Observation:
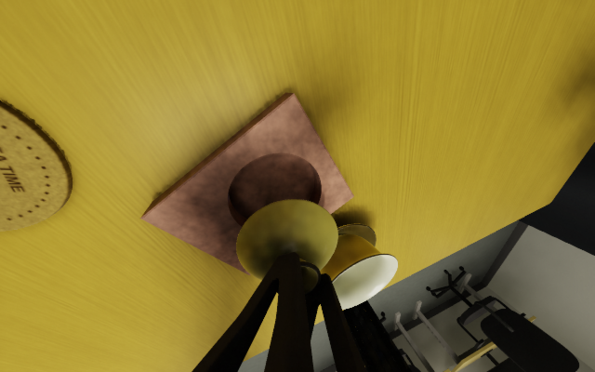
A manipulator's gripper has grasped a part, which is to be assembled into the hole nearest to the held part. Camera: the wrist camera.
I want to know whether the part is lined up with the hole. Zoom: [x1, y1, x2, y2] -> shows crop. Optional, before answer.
[170, 100, 410, 340]
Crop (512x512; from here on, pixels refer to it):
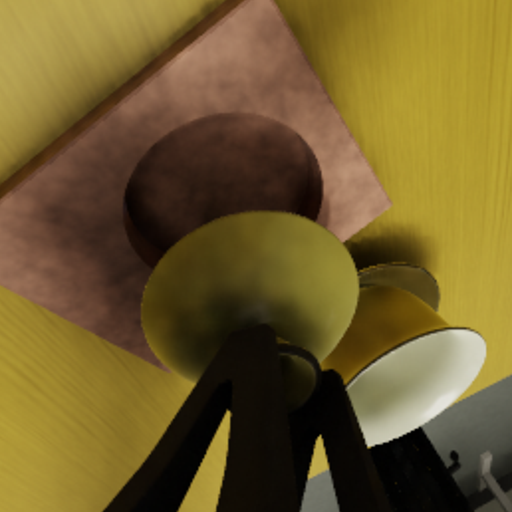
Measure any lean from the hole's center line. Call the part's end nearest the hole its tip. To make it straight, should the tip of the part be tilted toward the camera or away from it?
The tip should be tilted 7.9° toward the camera.
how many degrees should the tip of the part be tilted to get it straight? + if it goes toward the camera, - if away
+7.9°
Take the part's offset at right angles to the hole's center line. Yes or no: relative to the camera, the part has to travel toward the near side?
Yes
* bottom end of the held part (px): (255, 306)
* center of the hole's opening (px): (230, 209)
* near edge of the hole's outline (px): (197, 118)
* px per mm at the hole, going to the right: 2.5
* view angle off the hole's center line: 34.4°
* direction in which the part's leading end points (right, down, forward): [-0.19, -0.37, 0.91]
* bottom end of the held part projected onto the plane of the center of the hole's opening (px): (235, 251)
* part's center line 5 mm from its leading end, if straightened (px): (259, 317)
